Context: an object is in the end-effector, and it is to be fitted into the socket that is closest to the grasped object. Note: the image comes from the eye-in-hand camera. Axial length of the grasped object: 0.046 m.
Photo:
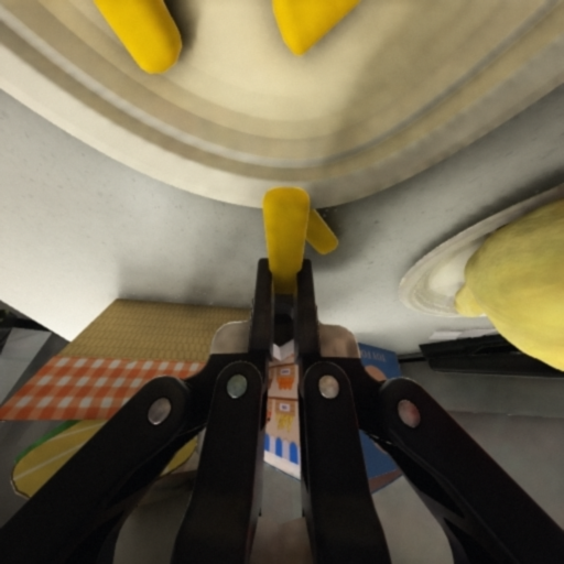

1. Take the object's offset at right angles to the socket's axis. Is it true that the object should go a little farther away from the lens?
No
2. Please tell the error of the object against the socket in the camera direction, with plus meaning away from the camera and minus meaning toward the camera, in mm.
+8.0 mm
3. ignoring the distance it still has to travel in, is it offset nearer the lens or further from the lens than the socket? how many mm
further from the lens, 8.0 mm
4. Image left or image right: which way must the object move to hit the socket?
Image left
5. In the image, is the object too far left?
No
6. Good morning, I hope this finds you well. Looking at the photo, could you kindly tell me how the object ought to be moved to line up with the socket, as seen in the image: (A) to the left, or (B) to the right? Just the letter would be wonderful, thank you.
A
